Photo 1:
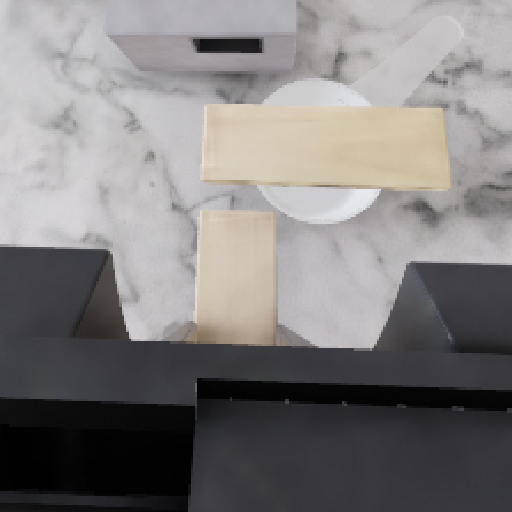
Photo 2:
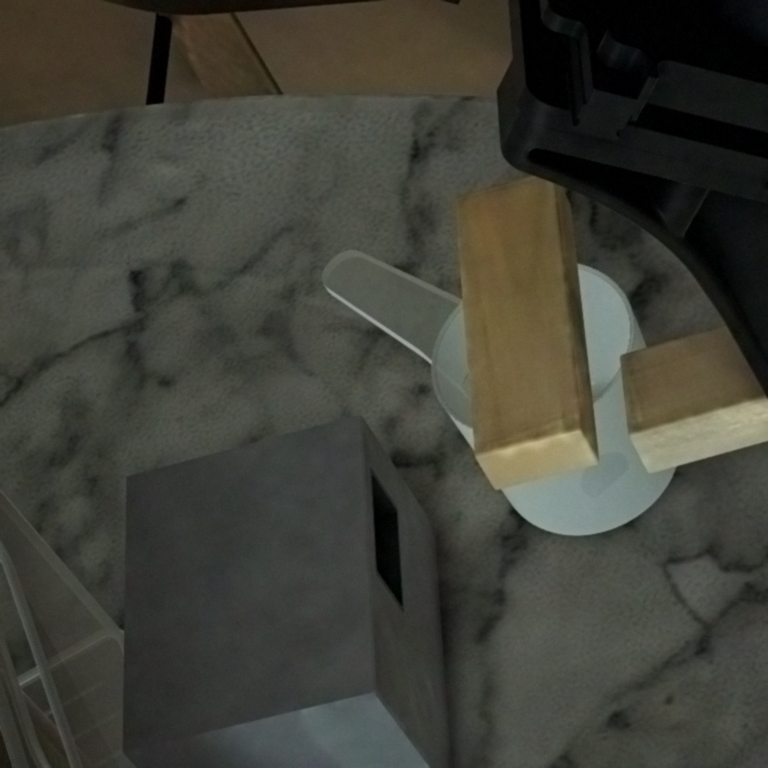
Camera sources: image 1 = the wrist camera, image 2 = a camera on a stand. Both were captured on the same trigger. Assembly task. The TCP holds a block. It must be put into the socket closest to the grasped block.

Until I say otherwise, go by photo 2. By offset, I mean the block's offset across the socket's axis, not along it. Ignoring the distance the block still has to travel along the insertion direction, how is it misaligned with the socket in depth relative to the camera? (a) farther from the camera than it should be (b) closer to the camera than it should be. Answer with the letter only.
b
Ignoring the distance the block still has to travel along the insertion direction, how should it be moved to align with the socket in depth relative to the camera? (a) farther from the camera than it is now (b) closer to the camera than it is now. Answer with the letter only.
a
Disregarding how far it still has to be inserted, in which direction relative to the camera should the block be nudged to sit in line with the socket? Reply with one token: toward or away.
away
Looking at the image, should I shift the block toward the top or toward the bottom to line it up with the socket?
Shift it toward the bottom of the image.
